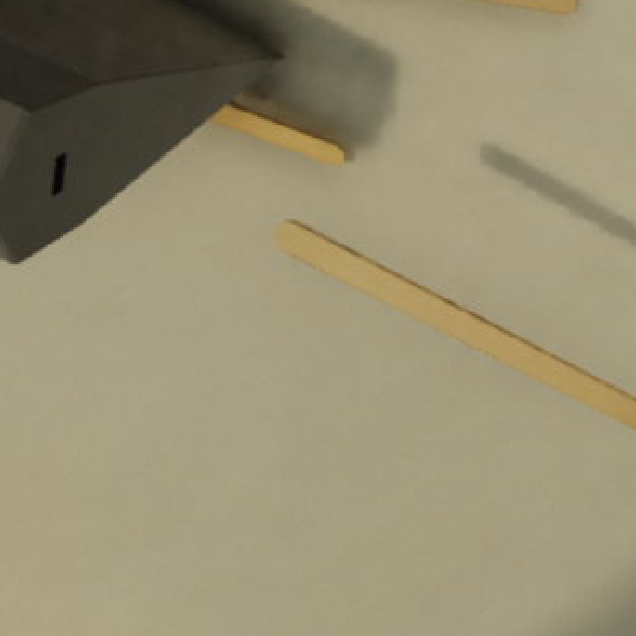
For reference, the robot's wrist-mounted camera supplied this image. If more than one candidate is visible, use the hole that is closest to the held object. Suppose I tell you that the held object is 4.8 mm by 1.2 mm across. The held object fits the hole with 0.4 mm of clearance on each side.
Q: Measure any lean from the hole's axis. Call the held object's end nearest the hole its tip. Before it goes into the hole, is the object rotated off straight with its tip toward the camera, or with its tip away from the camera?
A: It's rotated with its tip away from the camera.

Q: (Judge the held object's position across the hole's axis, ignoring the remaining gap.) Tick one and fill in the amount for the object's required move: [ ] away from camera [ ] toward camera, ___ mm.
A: Toward camera, 3.7 mm

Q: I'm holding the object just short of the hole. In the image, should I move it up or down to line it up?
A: down

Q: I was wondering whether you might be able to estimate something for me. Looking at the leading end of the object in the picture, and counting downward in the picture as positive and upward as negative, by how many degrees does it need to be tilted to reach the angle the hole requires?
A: +5°

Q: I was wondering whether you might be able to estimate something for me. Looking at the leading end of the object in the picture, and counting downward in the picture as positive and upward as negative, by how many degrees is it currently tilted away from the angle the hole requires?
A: -5°

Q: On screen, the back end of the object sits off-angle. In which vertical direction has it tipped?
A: Down
